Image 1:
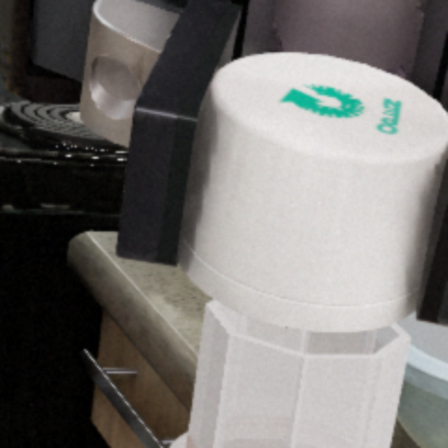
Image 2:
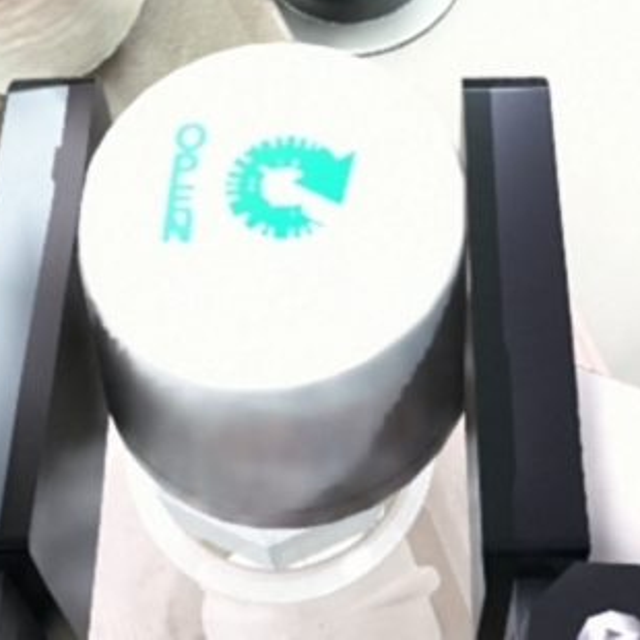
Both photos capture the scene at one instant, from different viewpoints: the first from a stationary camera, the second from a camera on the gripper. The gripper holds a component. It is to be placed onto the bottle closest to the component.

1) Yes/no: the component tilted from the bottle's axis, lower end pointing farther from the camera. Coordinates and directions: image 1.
Yes

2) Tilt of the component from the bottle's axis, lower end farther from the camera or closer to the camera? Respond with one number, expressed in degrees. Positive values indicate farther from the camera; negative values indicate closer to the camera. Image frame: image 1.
12

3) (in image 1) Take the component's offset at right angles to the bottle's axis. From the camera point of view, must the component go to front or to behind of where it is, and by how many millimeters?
To behind, 2.1 mm

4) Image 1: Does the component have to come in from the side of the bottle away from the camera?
No
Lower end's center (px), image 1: (303, 264)
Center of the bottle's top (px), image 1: (308, 320)
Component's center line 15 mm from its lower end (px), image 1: (323, 160)
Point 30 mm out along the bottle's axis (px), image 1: (344, 99)
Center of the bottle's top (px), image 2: (271, 382)
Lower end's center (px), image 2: (289, 336)
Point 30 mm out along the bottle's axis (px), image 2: (253, 293)
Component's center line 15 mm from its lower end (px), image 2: (279, 252)
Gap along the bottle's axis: 8.3 mm
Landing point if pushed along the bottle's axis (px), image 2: (292, 358)
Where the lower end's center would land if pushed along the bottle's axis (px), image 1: (294, 323)

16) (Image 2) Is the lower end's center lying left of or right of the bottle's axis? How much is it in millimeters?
1.9 mm right

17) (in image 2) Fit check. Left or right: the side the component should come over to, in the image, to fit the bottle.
Left
